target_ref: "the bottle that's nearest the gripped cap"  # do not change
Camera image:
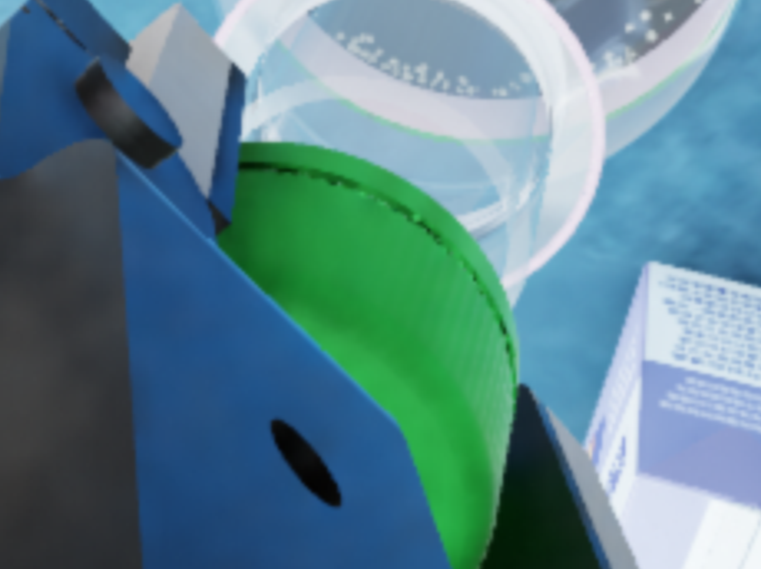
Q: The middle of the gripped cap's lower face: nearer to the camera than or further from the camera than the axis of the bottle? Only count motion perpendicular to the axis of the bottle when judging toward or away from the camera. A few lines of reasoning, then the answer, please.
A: Leading end at [286, 348], bottle at [355, 234]
Gap along the axis ≈ 12.3 mm
Pushed straight on, it lands at [322, 257]
Its miss has a component of 33.1 px further from the camera
Scale that way ≈ 11.69 px/mm
Offset = 33.1 / 11.69 = 2.8 mm
So: Further

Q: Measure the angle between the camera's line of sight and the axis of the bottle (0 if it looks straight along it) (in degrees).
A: 31 degrees

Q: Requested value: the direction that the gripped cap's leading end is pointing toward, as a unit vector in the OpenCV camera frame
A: [0.25, -0.47, 0.85]

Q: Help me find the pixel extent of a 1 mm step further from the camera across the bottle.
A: 11.9
